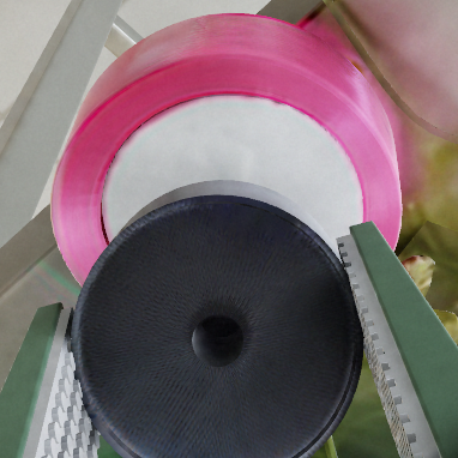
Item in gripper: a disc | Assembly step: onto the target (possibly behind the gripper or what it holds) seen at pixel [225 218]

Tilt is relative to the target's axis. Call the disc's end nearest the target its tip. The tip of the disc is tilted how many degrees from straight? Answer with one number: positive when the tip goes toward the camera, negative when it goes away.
-25°
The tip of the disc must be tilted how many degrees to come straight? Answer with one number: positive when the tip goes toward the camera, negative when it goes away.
+25°
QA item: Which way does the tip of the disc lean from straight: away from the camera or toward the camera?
The tip leans 25° away from the camera.
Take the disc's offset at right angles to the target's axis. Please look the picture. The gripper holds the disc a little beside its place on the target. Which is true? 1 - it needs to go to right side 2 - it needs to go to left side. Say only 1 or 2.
2
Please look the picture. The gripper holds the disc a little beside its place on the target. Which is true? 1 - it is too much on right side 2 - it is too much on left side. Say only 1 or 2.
1
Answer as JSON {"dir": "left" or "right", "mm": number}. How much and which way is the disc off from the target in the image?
{"dir": "right", "mm": 1.0}
